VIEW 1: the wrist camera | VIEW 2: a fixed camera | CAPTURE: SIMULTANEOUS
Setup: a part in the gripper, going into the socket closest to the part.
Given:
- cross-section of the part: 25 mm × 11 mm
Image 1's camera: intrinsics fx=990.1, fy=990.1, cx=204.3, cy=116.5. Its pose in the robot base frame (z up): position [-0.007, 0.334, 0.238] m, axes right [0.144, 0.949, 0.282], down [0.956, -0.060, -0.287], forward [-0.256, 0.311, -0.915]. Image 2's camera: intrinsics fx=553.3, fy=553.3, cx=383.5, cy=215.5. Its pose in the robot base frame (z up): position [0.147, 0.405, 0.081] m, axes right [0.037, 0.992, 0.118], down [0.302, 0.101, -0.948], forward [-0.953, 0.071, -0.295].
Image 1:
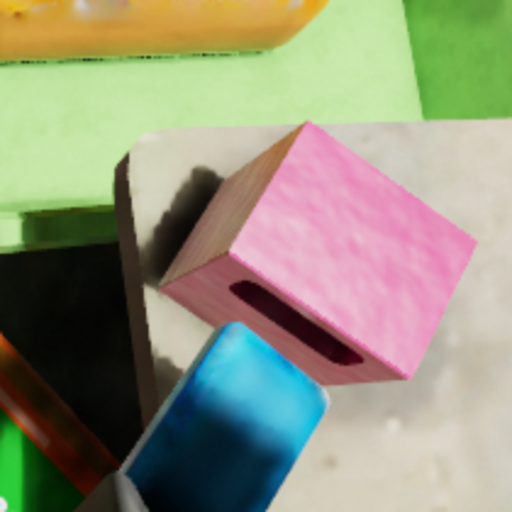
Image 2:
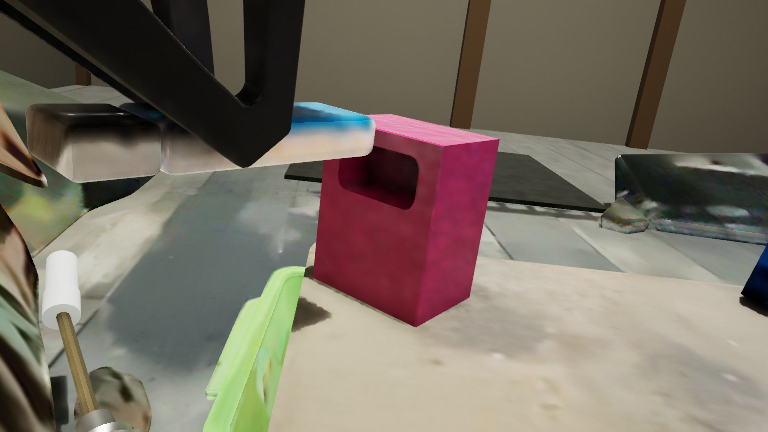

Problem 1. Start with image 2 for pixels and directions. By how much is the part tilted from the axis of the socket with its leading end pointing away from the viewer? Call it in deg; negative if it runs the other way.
-4
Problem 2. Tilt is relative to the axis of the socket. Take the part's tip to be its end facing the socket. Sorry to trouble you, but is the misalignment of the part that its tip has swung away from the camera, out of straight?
No
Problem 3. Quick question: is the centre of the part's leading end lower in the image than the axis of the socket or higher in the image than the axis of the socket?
Higher
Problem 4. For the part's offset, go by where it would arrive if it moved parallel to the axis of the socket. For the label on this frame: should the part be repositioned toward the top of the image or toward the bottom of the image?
Bottom
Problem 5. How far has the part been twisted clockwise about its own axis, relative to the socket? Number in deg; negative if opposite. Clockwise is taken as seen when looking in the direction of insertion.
+1
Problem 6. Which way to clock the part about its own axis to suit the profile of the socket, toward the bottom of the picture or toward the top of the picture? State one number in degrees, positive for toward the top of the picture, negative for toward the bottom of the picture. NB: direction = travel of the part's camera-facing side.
+1
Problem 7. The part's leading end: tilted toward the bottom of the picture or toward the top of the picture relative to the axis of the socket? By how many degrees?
Down, 1 deg
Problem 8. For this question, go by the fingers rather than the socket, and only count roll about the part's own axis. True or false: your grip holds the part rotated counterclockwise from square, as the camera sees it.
True
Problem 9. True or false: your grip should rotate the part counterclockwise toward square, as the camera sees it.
False
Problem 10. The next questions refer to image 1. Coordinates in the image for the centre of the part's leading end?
(277, 356)
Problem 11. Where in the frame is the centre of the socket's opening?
(295, 323)
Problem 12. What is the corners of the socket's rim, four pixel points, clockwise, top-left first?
(223, 287), (249, 277), (371, 362), (337, 366)
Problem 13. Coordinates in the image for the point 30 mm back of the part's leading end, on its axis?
(188, 496)
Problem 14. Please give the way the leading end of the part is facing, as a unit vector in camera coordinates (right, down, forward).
[0.56, -0.73, 0.40]
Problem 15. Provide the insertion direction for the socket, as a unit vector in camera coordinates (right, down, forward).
[0.50, -0.77, 0.40]
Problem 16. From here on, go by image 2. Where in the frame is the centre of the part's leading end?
(346, 128)
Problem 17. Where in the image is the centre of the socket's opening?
(376, 173)
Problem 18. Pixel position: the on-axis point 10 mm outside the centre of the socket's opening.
(354, 177)
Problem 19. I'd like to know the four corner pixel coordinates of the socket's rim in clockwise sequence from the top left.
(342, 136), (420, 158), (412, 212), (336, 186)
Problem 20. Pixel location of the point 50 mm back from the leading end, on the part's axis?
(182, 135)
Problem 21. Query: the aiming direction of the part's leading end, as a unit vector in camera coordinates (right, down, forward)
[0.66, -0.15, 0.73]
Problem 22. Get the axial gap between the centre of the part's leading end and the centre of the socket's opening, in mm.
11.3 mm
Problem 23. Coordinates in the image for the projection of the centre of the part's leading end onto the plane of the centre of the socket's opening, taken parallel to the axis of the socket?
(371, 126)
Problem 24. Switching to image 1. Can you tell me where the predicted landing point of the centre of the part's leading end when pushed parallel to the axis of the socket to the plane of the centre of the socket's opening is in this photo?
(305, 306)
